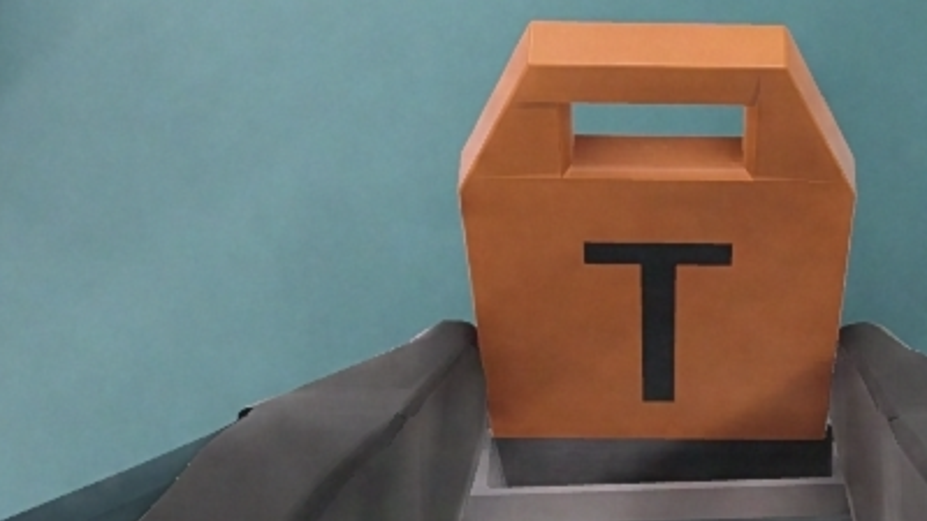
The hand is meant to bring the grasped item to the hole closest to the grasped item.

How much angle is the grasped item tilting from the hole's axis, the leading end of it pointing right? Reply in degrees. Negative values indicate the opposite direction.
-4
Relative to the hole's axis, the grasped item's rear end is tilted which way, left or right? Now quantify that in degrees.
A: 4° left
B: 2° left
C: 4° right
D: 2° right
C
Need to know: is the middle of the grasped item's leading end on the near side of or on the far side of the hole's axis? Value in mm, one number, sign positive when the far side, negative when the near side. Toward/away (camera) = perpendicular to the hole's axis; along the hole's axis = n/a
2
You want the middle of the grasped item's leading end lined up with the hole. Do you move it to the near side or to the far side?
near side
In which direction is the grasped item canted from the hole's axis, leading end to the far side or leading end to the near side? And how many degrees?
1° to the far side
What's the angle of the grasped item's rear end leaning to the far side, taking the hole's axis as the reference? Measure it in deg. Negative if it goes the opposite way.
-1
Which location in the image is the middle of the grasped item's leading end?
(659, 419)
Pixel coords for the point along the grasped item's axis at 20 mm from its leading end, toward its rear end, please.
(658, 285)
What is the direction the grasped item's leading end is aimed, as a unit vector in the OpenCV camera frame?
[-0.04, 0.59, 0.81]
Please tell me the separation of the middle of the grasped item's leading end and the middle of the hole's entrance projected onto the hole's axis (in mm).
2
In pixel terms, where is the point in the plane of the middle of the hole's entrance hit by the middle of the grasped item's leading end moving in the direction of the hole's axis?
(660, 434)
